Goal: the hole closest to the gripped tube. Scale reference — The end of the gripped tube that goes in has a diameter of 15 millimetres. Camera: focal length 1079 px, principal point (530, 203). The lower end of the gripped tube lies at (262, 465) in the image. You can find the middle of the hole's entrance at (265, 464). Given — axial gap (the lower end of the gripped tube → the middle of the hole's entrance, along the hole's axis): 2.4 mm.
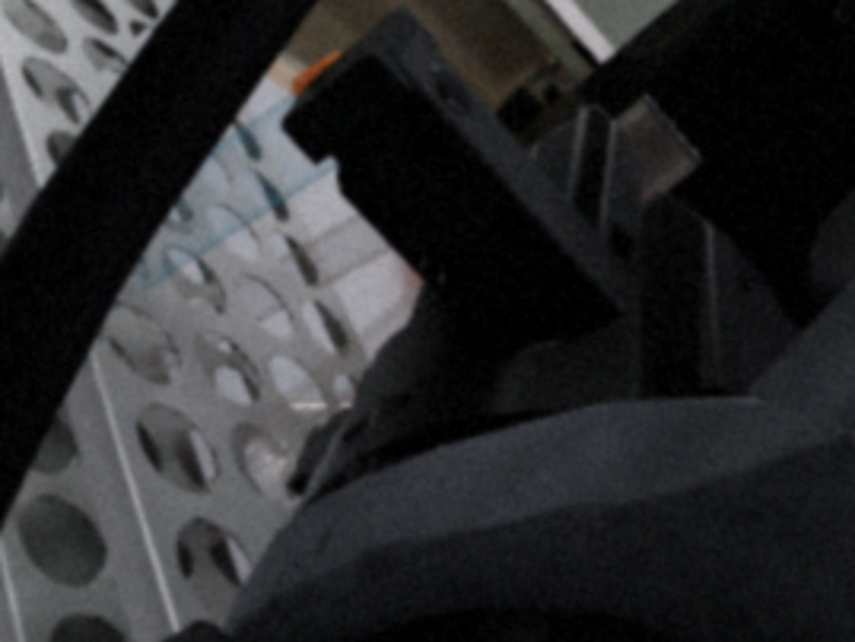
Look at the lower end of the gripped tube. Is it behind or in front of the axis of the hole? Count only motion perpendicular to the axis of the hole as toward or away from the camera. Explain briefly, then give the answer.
Leading end at (262, 465), hole at (265, 464)
Gap along the axis ≈ 2.4 mm
Pushed straight in, it lands at (253, 472)
Its miss has a component of 15.2 px toward the viewer
Scale that way ≈ 2.79 px/mm
Offset = 15.2 / 2.79 = 5.4 mm
=> In front
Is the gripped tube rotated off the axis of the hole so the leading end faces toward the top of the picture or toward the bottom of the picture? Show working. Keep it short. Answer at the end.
Leading end at (262, 465)
50 mm back along its center line: (460, 303)
If it were straight, that would be at (464, 310)
The difference has a component of 8.3 px toward the top of the picture
At about 5.55 px/mm, that's 8.3 / 5.55 = 1.5 mm
Its rear end leans asin(1.5 / 50) = 2° that way, so its leading end points toward the bottom of the picture
=> Down
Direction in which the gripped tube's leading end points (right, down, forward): [-0.76, 0.63, 0.18]
